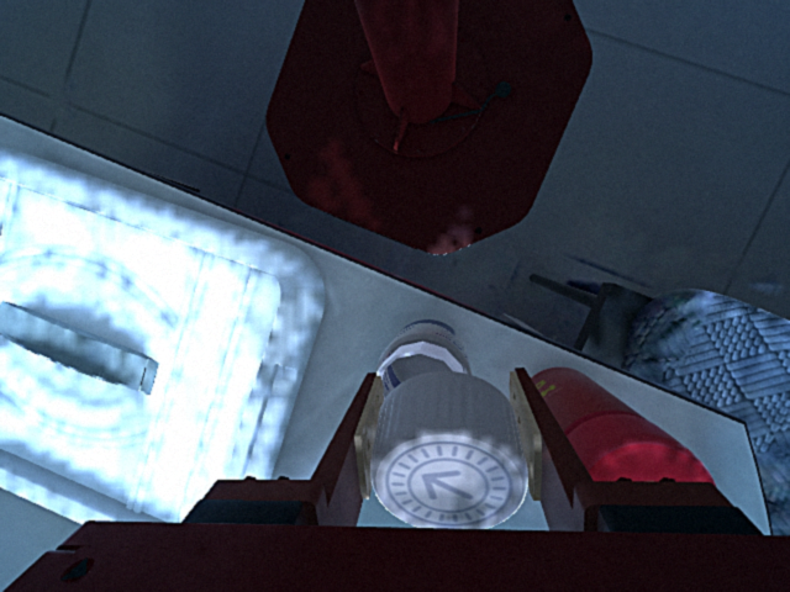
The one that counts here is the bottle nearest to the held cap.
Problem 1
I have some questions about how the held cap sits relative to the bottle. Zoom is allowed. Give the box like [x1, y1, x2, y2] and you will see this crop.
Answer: [290, 280, 580, 570]
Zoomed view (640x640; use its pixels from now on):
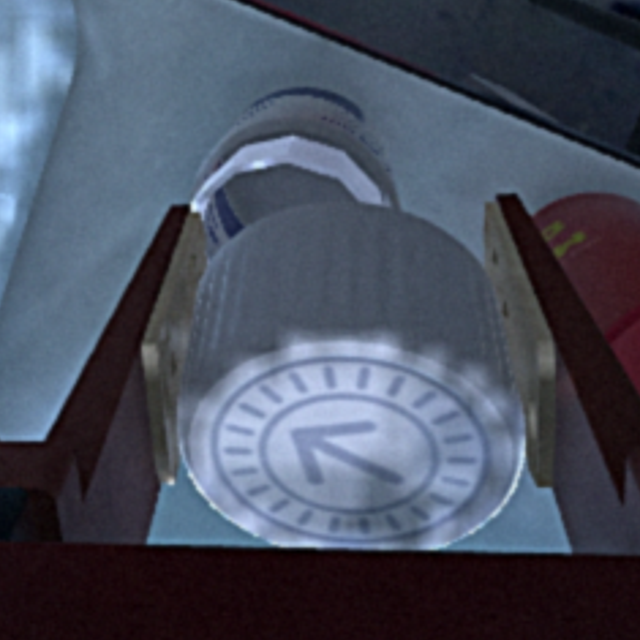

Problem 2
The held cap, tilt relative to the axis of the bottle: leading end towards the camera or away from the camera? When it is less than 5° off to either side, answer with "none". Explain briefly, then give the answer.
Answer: Leading end at (344, 320)
20 mm back along its center line: (346, 432)
If it were straight, that would be at (344, 379)
The difference has a component of 57.8 px away from the camera
At about 7.28 px/mm, that's 57.8 / 7.28 = 7.9 mm
Its back end leans asin(7.9 / 20) = 23° that way, so its leading end points towards the camera
=> towards

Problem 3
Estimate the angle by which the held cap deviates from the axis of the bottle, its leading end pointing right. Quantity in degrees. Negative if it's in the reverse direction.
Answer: -3
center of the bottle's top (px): (283, 264)
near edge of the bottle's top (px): (295, 157)
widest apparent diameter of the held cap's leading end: 304 px
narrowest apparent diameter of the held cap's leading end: 223 px
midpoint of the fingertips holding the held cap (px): (343, 263)
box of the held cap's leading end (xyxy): [196, 199, 499, 424]
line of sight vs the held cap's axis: 45°
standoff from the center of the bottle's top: 23.7 mm
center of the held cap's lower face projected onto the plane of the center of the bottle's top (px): (344, 270)
